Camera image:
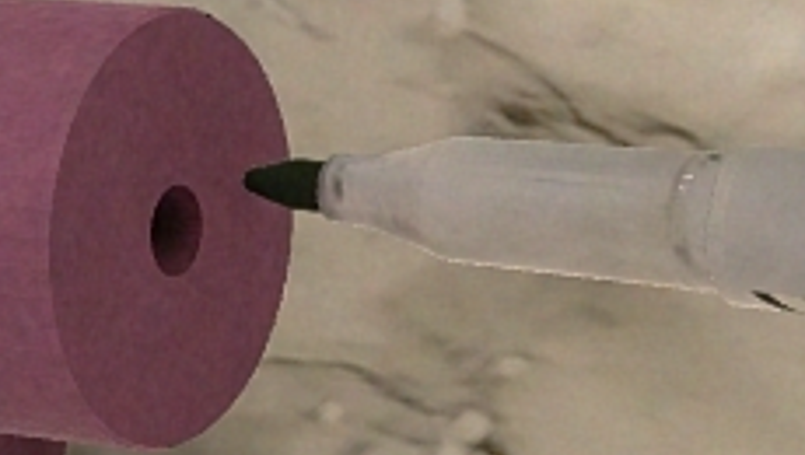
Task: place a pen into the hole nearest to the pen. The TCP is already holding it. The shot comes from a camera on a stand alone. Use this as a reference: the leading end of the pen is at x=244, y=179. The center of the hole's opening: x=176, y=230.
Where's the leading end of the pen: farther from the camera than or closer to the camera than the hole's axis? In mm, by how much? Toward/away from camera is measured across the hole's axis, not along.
closer, 1.8 mm
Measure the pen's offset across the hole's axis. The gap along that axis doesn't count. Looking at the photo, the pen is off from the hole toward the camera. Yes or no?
Yes
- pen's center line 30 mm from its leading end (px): x=647, y=216
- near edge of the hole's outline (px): x=150, y=228
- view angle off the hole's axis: 57°
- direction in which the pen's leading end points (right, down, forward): [-0.89, -0.11, 0.45]
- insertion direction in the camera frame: [-0.89, -0.11, 0.44]
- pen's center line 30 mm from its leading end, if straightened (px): x=648, y=217
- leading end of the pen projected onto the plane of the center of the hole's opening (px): x=166, y=172
